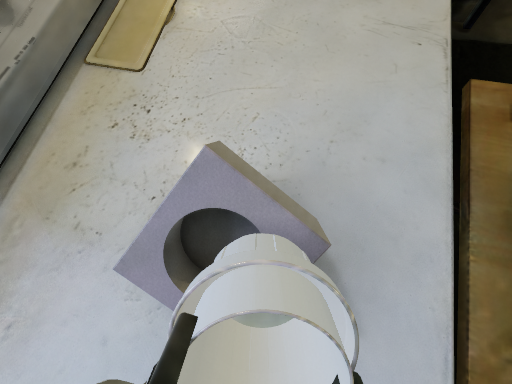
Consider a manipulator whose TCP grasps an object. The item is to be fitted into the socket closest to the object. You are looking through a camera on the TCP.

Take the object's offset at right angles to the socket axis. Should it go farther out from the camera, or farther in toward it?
Farther out from the camera, 11 mm.
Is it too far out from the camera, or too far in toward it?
Too far in toward the camera, 11 mm.
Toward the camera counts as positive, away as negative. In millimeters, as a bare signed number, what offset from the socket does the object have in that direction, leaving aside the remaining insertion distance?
11
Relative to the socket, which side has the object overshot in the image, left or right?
Right
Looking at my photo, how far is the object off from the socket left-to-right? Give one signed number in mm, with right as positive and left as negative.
+31 mm
